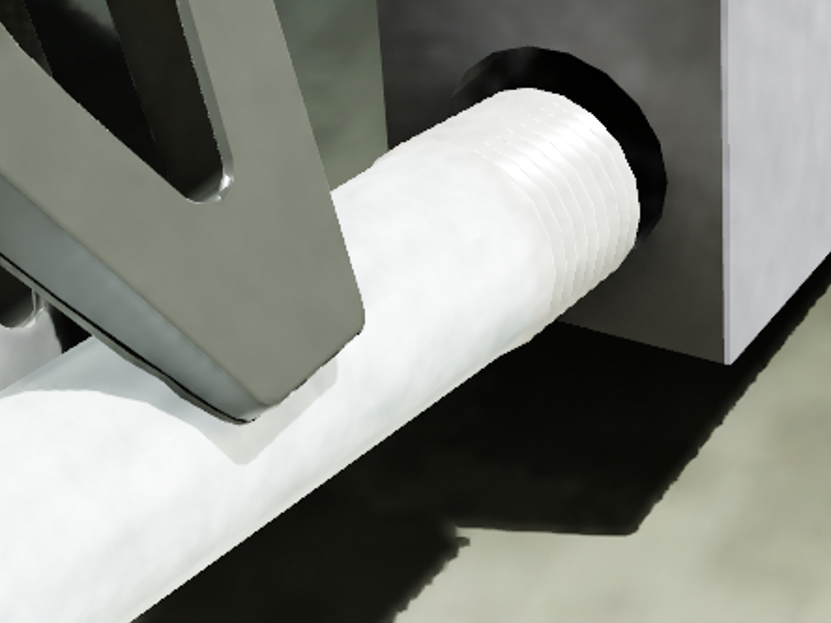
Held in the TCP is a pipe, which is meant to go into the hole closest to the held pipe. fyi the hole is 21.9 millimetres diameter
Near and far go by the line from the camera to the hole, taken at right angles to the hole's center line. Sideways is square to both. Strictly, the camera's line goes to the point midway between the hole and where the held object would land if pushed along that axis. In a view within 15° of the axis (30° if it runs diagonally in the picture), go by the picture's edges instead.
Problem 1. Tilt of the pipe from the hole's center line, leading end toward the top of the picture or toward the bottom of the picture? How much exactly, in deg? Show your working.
Leading end at (545, 187)
50 mm back along its center line: (189, 422)
If it were straight, that would be at (231, 481)
The difference has a component of 71.9 px toward the top of the picture
At about 13.16 px/mm, that's 71.9 / 13.16 = 5.5 mm
Its back end leans asin(5.5 / 50) = 6° that way, so its leading end points toward the bottom of the picture
Final answer: 6 deg down
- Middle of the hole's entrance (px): (553, 157)
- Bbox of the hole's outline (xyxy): [445, 47, 667, 263]
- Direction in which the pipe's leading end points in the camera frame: [0.70, -0.36, 0.62]
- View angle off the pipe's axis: 40 deg
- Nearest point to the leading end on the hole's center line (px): (538, 171)
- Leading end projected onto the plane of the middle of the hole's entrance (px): (560, 173)
